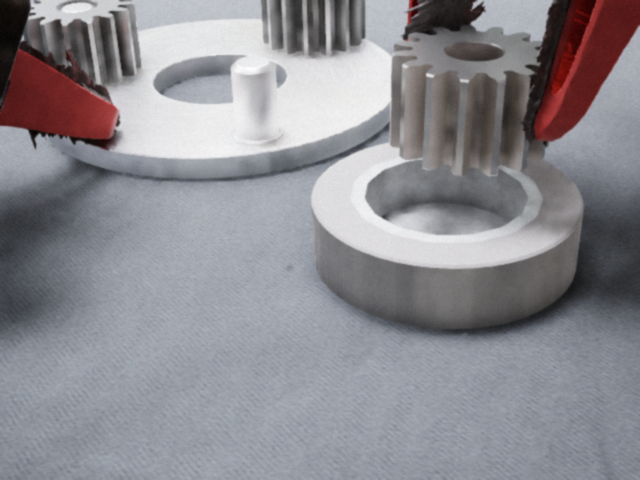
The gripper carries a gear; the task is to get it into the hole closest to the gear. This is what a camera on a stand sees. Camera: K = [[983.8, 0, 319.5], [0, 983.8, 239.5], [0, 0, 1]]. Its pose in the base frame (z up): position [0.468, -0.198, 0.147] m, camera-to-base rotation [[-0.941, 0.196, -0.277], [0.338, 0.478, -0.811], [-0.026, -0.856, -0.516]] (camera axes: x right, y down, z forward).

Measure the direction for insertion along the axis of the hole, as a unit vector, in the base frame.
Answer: [0.00, 0.00, -1.00]
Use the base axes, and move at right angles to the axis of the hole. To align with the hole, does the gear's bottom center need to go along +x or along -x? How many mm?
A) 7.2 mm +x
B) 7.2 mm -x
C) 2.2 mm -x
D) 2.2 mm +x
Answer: A
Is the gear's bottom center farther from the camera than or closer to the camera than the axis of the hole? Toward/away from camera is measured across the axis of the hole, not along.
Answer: farther
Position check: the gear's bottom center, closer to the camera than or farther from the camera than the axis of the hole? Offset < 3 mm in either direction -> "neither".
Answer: farther
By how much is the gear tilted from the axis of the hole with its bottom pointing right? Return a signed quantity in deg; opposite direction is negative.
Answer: -1
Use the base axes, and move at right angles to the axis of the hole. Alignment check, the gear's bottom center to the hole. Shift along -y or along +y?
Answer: +y
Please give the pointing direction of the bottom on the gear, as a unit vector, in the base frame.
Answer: [0.02, 0.01, -1.00]
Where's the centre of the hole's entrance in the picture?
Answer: (445, 194)
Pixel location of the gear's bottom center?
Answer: (468, 142)
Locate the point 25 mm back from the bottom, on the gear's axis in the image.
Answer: (474, 53)
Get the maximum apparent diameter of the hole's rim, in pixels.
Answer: 163 px
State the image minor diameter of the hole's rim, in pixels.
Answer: 77 px
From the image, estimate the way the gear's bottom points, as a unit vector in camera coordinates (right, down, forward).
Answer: [0.01, 0.86, 0.51]
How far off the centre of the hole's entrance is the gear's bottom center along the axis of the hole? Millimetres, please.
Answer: 13.3 mm
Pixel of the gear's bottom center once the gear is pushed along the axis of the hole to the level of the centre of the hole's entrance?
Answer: (465, 185)
